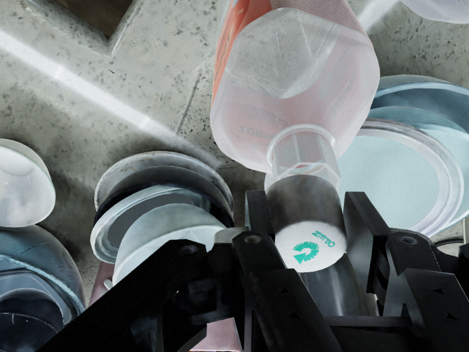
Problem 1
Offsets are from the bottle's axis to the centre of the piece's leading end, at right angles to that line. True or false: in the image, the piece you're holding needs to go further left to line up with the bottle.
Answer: False

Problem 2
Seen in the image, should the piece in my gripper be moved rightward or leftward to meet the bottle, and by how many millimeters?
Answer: Rightward, 5 mm

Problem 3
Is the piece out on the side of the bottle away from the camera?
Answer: Yes

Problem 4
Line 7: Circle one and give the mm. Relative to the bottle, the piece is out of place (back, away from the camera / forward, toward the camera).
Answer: Back, away from the camera, 4 mm

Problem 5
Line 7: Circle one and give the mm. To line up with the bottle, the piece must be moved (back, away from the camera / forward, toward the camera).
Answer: Forward, toward the camera, 4 mm
